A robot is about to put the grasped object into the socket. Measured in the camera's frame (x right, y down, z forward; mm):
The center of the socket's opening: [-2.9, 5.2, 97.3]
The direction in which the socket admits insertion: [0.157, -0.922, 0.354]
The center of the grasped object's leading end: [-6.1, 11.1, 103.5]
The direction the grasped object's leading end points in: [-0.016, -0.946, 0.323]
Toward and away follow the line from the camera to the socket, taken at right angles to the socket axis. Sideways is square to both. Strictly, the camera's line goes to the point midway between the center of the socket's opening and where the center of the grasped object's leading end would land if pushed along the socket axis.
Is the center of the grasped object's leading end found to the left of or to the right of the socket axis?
Left

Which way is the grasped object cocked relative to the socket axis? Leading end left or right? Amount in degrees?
10° left

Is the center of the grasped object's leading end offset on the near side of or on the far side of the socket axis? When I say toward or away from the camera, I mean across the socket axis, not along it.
Far side

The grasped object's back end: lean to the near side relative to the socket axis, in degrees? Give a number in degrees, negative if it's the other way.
-1
